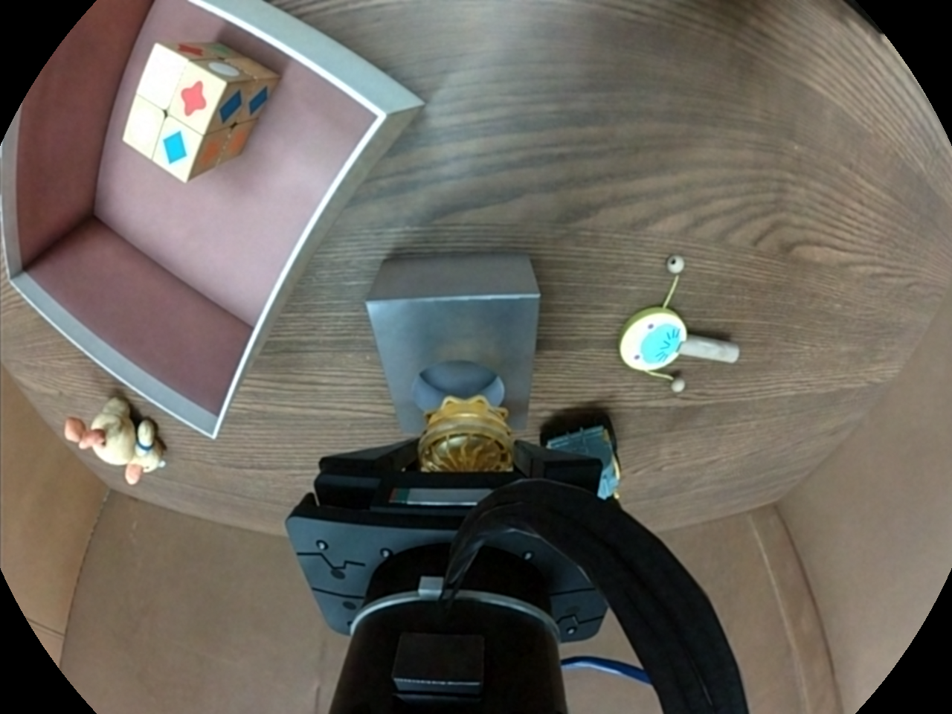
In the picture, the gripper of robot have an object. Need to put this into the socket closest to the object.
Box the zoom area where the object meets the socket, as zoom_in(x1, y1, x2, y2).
zoom_in(390, 320, 570, 500)
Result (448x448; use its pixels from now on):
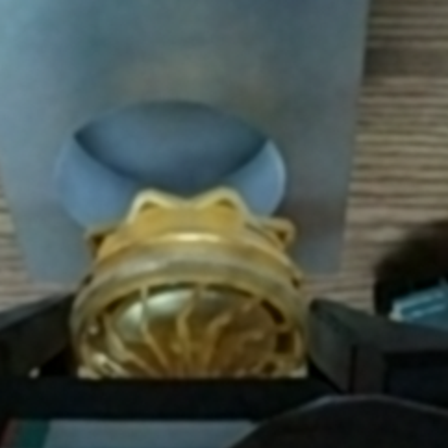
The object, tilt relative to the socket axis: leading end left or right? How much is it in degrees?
0°
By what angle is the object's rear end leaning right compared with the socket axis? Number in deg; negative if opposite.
0
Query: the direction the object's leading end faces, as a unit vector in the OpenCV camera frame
[-0.01, -0.60, 0.80]
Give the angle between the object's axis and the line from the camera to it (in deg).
48°
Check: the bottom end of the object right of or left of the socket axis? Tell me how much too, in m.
Right, 0.0054 m
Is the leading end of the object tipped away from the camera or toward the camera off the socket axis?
Away
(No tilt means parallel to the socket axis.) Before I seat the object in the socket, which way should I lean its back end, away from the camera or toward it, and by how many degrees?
Away from the camera, by 5 degrees.
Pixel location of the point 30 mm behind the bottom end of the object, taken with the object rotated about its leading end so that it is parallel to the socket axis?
(192, 381)
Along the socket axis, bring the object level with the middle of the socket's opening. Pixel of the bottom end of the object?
(192, 212)
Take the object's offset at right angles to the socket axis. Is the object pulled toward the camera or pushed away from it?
pushed
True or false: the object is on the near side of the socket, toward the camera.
False
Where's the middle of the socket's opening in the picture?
(169, 184)
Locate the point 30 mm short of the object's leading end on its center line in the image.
(191, 374)
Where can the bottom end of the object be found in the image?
(192, 266)
